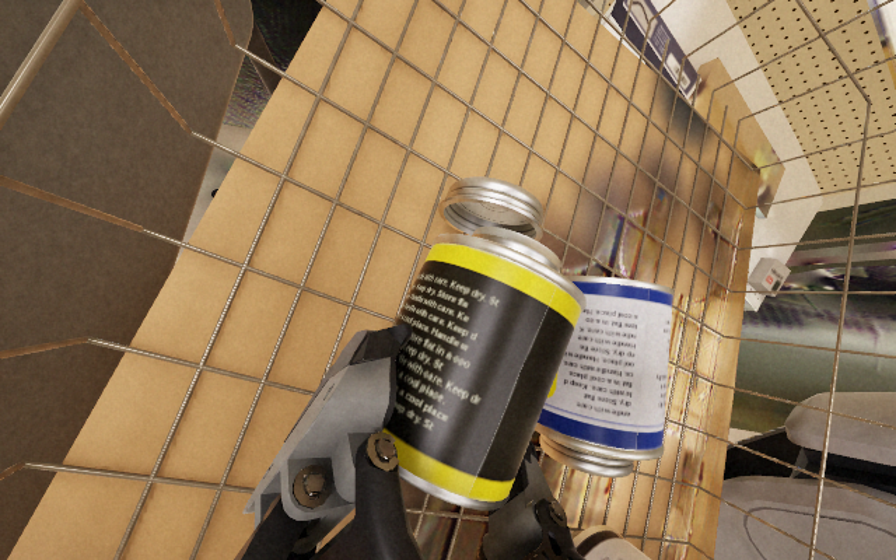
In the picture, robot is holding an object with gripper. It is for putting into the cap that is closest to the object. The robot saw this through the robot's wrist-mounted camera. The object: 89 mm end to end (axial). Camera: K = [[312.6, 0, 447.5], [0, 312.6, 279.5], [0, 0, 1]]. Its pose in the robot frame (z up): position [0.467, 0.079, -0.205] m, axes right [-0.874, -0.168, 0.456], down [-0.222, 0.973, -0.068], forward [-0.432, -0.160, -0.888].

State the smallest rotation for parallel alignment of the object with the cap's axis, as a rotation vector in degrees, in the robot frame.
[3, 0, 8]

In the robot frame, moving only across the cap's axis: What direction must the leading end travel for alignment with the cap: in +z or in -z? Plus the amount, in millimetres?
11 mm -z

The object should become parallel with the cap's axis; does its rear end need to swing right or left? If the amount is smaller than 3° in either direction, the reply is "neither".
right

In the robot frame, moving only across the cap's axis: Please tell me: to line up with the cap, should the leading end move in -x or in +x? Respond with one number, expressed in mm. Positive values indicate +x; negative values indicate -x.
10

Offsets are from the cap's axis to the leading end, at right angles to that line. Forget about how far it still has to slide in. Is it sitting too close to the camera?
Yes

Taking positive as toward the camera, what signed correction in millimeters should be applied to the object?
-4 mm

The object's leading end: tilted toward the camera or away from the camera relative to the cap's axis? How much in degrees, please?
1° away

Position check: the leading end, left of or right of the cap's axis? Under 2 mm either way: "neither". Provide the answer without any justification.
right

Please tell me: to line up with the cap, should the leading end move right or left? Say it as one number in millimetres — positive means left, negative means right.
15

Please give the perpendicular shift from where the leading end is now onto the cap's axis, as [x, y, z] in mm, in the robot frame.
[10.3, -1.8, -10.9]

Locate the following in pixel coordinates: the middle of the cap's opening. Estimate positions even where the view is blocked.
(488, 225)

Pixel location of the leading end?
(515, 251)

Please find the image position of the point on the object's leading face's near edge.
(523, 234)

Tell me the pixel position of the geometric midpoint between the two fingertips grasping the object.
(433, 380)

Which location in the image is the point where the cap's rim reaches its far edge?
(486, 240)

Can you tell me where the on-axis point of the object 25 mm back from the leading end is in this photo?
(492, 302)

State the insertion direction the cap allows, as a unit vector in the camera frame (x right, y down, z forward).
[0.29, -0.94, 0.16]

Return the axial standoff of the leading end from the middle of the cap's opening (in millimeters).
10

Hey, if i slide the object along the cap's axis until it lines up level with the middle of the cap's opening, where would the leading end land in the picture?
(521, 230)

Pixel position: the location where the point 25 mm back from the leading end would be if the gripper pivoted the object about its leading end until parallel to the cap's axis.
(500, 305)
